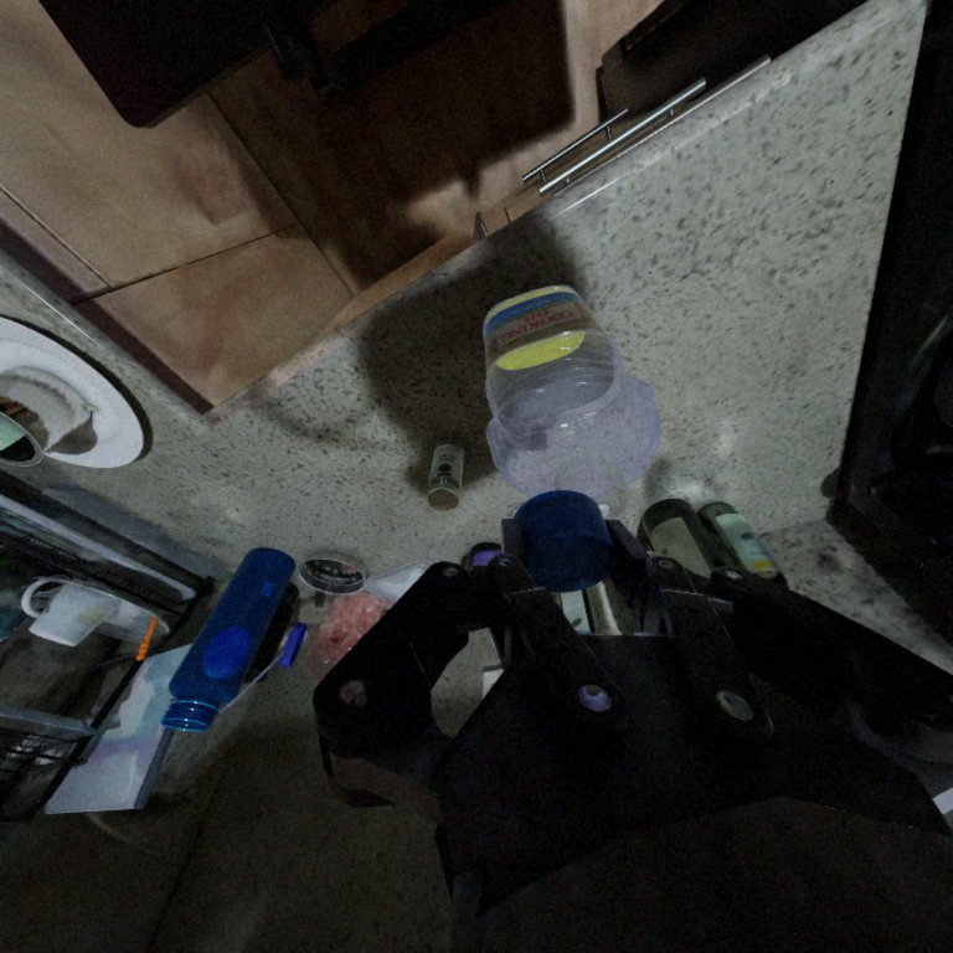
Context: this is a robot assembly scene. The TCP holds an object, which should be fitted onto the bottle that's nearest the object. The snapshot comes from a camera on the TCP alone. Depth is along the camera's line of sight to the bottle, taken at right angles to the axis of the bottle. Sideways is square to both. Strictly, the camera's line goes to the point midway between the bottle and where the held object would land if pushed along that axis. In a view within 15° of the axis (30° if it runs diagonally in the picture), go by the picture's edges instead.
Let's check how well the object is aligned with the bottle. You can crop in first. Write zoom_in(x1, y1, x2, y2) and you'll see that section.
zoom_in(390, 400, 690, 700)
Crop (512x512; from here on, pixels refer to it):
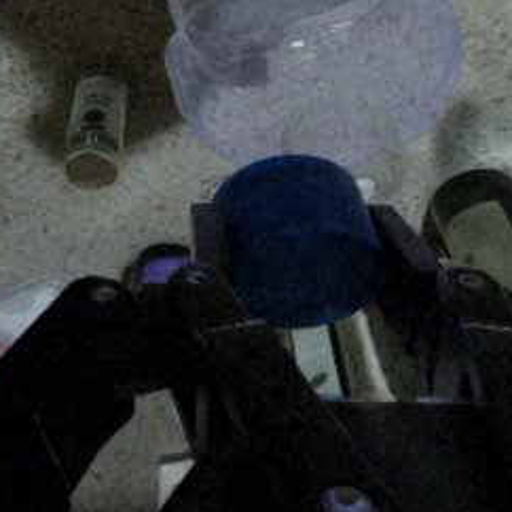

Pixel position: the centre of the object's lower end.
[283, 205]

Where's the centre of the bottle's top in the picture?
[349, 181]

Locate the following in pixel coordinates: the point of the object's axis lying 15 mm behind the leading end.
[293, 248]

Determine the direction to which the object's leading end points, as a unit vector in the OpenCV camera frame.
[-0.01, -0.67, 0.75]

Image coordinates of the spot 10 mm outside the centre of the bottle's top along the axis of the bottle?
[357, 206]

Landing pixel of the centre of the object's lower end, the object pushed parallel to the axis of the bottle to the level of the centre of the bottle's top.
[275, 167]

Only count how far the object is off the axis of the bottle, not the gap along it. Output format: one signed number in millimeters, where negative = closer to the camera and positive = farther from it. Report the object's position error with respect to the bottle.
-13.5

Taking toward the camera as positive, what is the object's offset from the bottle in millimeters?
13.5 mm
